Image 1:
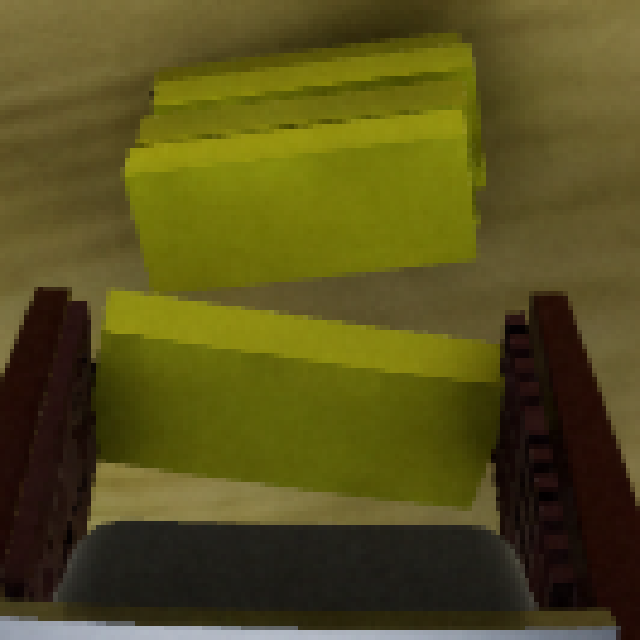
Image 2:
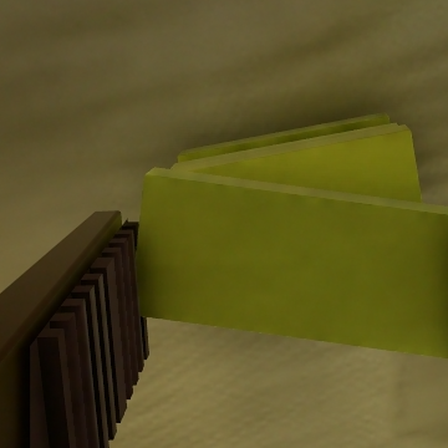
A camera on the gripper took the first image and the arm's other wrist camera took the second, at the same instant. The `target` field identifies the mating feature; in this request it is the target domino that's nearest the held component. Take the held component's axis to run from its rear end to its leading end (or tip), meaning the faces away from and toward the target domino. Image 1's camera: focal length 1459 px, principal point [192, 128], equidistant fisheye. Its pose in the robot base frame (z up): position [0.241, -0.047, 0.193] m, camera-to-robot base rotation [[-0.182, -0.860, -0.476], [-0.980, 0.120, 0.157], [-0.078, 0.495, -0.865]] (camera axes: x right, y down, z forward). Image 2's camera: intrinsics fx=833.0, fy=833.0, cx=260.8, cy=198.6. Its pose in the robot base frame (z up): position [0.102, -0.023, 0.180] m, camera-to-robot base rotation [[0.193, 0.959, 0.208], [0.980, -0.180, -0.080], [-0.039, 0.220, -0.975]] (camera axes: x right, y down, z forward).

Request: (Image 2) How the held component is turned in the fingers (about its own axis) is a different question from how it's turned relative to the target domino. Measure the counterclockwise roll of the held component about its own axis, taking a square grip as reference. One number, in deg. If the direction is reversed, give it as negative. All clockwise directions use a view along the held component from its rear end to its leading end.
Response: -9
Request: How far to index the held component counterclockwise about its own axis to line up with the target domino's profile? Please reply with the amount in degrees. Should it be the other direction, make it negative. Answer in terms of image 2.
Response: 18
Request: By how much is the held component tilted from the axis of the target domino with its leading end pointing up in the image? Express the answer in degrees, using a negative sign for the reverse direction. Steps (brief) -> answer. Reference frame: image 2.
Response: Leading end at [299, 255]
10 mm back along its center line: [299, 273]
If it were straight, that would be at [300, 276]
The difference has a component of 2.9 px up in the image
At about 7.16 px/mm, that's 2.9 / 7.16 = 0.4 mm
Its rear end leans asin(0.4 / 10) = 2° that way, so its leading end points down in the image
So: -2
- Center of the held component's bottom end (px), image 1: [297, 383]
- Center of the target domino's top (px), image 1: [303, 219]
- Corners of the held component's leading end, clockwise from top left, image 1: [109, 286], [511, 343], [466, 467], [92, 416]
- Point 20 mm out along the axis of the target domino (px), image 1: [300, 308]
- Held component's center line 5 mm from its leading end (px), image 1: [296, 412]
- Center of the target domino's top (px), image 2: [297, 205]
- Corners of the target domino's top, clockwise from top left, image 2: [166, 174], [411, 127], [429, 236], [189, 278]
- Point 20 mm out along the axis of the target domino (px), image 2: [298, 233]
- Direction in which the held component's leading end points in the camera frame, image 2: [0.05, -0.18, 0.98]
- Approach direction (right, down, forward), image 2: [0.04, -0.22, 0.97]
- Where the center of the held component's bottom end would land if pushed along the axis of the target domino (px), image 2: [298, 202]
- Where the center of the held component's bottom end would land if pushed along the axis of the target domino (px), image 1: [301, 221]
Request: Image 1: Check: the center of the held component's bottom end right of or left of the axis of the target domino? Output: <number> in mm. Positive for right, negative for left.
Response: -0.2
